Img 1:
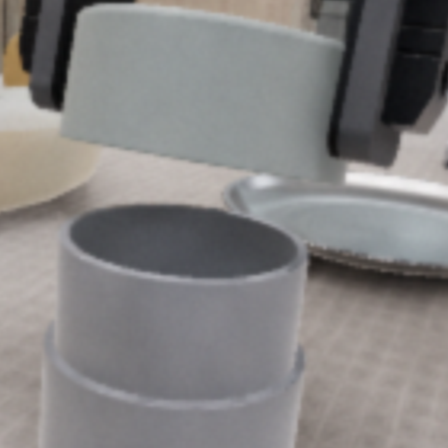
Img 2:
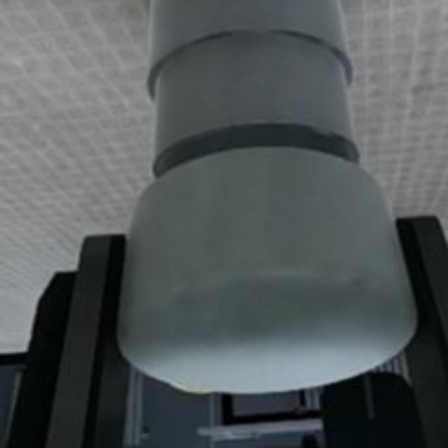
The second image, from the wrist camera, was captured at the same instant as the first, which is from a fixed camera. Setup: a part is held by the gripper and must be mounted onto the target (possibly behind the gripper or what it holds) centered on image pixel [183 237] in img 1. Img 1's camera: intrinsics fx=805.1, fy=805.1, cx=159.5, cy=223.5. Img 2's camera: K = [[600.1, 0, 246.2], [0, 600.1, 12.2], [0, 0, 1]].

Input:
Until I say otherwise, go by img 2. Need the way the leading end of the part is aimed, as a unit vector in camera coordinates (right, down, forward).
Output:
[-0.05, -0.66, 0.75]
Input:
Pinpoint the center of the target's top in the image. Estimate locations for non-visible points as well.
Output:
(256, 169)
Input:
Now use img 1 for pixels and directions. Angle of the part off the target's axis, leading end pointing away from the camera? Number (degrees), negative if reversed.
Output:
-11
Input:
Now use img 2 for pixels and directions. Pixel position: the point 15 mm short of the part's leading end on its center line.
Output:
(265, 301)
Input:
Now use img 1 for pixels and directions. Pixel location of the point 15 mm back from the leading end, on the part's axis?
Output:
(215, 77)
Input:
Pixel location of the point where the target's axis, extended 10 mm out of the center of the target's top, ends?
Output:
(187, 183)
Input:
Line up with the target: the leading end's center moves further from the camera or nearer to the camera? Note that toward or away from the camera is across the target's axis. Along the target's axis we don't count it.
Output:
Nearer
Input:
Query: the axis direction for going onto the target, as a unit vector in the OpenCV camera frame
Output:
[-0.07, 0.95, 0.29]
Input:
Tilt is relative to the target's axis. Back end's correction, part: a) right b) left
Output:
b
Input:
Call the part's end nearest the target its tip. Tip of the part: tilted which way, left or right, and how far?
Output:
5° to the left
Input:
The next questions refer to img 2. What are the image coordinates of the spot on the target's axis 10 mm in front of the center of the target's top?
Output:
(259, 215)
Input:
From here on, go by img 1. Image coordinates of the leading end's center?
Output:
(200, 160)
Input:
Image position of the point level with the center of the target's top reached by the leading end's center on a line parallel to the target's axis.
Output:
(194, 231)
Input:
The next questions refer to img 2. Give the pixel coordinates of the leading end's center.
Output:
(260, 224)
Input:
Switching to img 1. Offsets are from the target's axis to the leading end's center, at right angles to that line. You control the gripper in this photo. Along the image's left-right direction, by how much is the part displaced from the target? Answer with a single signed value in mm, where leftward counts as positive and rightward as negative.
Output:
-1.9 mm
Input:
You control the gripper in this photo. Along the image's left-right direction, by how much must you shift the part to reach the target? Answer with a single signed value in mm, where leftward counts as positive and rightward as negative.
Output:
+1.9 mm
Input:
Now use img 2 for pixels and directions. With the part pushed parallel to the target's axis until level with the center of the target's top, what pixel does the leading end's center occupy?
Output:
(255, 161)
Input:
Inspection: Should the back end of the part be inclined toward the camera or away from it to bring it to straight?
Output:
The back end should be inclined 12° away from the camera.
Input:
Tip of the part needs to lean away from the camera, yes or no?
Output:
No
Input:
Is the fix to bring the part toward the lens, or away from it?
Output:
Away from the lens, 4.6 mm.
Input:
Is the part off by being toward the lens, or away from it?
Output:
Toward the lens, 4.6 mm.
